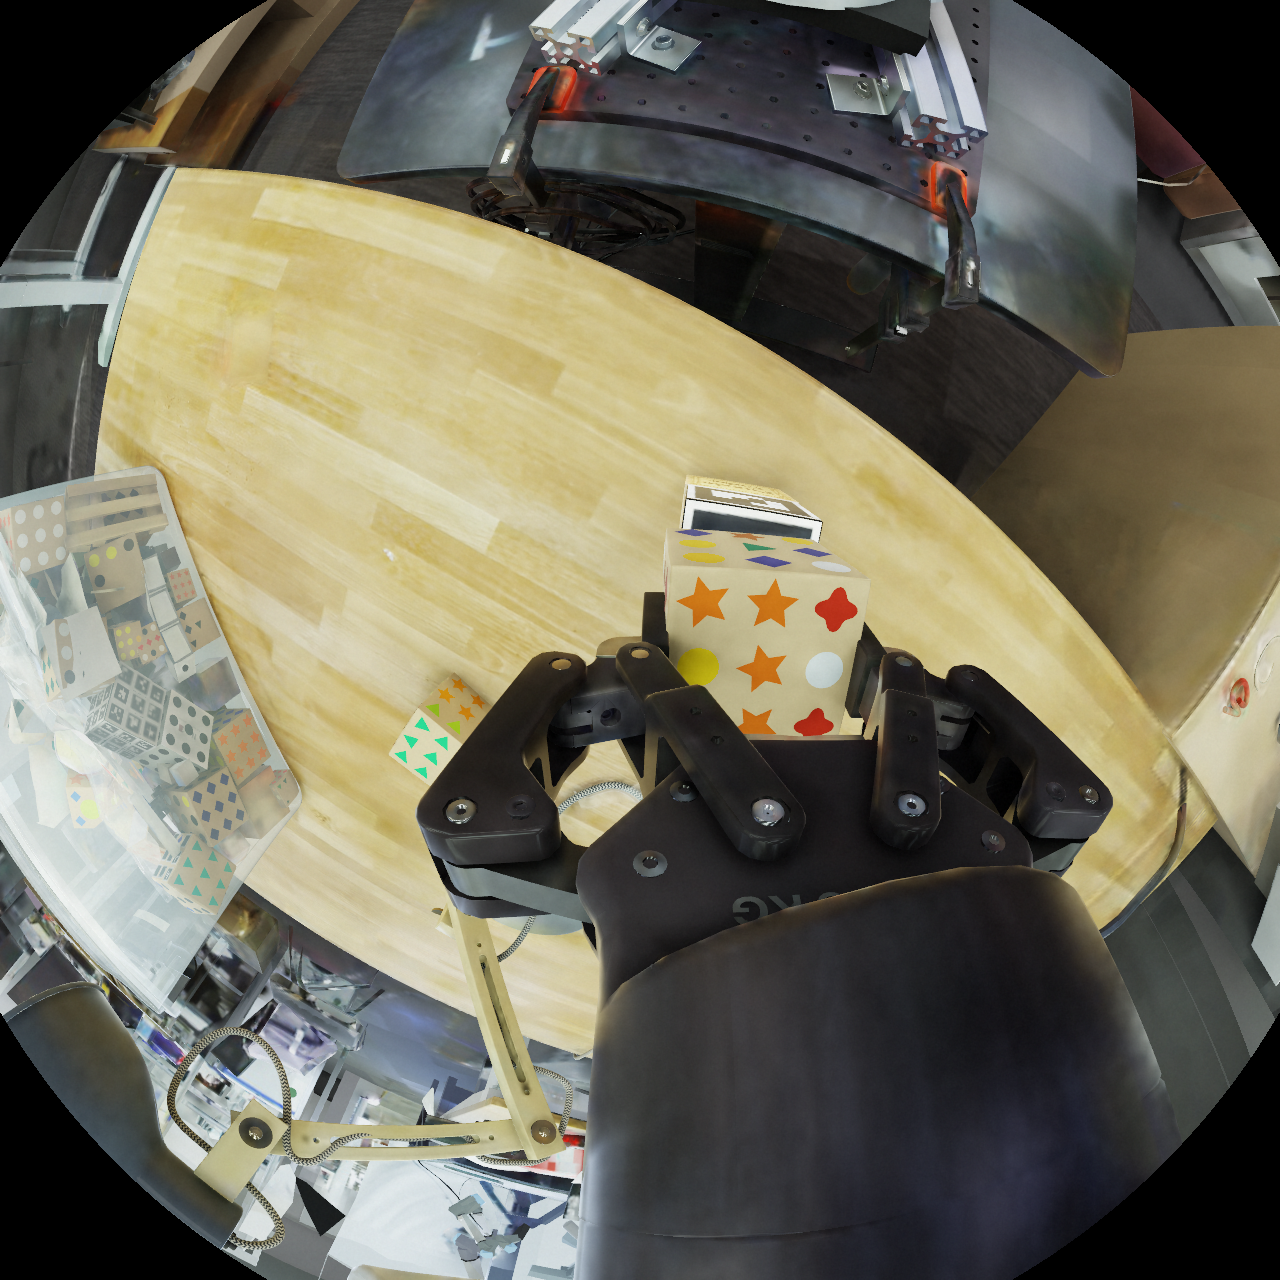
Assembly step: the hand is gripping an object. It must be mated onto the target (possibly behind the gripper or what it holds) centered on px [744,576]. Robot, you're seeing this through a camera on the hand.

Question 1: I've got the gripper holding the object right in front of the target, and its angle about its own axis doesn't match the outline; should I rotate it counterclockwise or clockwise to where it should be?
Rotate it 4° clockwise.
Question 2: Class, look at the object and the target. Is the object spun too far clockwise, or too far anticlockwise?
anticlockwise
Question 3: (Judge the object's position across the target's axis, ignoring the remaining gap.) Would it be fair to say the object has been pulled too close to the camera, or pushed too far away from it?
pushed
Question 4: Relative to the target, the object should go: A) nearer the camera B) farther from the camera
A
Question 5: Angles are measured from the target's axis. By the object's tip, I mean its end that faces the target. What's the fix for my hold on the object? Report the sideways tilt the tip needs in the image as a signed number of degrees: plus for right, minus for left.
4°
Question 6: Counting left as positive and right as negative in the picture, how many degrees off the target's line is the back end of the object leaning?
-4°
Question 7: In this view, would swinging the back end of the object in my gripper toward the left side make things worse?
No
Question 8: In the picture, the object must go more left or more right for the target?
More right
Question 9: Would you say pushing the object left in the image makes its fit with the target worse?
Yes
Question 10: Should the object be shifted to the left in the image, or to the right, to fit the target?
It should be shifted to the right.
